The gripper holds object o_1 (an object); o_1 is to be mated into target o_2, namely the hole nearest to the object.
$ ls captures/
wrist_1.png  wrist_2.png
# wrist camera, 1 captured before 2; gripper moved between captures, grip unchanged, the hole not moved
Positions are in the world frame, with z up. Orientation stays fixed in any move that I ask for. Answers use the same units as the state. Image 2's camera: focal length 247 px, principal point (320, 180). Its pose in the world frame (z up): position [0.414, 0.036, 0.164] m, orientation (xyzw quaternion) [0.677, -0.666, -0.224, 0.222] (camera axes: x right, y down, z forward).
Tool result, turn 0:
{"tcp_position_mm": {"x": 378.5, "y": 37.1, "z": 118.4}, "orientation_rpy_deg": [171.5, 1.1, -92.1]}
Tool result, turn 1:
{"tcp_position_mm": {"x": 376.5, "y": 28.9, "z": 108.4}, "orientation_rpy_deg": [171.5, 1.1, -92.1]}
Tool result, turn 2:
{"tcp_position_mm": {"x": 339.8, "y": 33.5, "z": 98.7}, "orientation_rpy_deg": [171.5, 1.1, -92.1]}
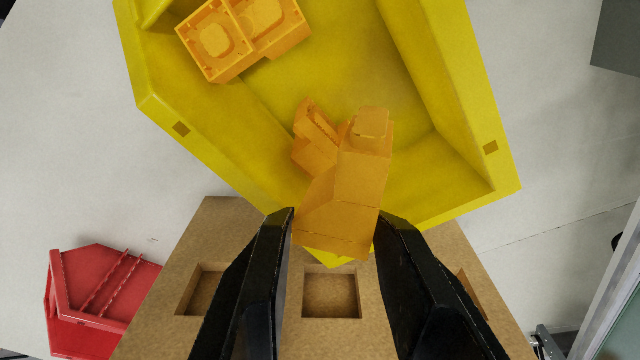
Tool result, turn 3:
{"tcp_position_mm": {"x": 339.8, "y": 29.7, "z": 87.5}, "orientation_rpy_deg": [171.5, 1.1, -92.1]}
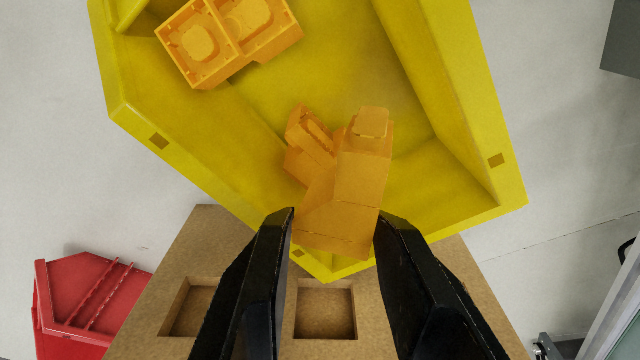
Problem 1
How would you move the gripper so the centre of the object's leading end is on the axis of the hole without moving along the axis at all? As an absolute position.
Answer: {"x": 339.8, "y": 33.2, "z": 88.9}
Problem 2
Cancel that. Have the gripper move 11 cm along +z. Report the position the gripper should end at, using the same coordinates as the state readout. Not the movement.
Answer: {"x": 339.8, "y": 29.7, "z": 197.5}
